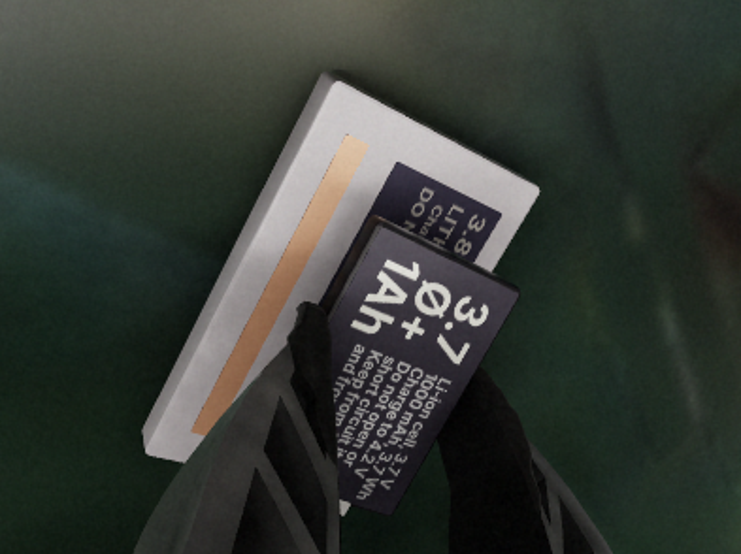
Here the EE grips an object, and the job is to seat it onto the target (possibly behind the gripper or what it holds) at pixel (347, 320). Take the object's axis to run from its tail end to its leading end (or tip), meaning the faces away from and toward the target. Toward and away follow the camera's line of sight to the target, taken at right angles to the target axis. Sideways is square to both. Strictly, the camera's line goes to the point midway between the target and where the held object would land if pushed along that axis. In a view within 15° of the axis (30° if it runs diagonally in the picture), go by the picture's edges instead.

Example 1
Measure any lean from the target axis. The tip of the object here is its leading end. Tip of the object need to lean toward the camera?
Yes
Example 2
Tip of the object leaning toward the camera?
No
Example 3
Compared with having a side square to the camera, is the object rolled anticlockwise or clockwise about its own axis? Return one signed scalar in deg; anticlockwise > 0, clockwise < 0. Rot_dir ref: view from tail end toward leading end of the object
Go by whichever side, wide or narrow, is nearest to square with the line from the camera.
31
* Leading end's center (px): (377, 370)
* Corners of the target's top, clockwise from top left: (335, 76), (545, 189), (356, 501), (141, 457)
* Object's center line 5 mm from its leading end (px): (385, 382)
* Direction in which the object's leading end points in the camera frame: [-0.33, -0.35, 0.88]
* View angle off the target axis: 34°
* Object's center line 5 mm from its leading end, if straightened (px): (387, 384)
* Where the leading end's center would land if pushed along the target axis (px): (347, 321)
